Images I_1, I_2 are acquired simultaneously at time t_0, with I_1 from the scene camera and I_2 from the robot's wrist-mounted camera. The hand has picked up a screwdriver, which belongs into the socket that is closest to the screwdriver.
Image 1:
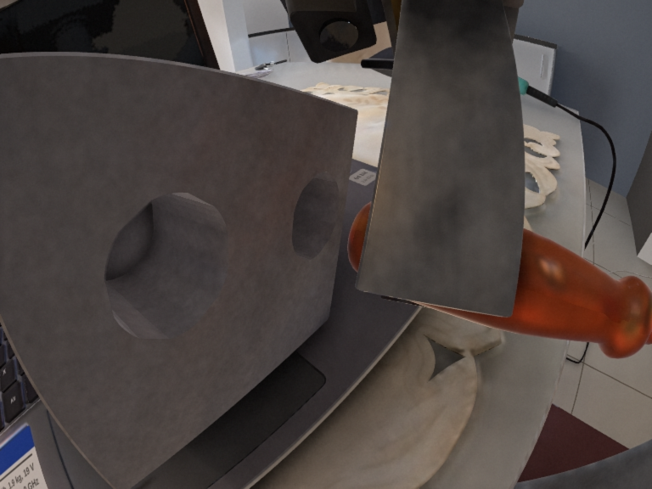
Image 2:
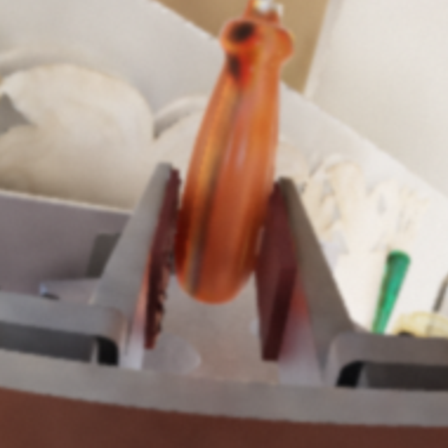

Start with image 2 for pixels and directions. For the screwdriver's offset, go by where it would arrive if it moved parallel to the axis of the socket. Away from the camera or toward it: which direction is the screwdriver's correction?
Toward the camera.
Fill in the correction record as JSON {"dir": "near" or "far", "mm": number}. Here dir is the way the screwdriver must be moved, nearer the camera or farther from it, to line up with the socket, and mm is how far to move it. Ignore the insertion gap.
{"dir": "near", "mm": 4}
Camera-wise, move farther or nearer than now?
Nearer
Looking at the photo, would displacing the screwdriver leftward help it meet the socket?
Yes
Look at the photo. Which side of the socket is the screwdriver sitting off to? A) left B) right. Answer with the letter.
B
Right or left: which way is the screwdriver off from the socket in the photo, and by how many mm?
Right, 11 mm
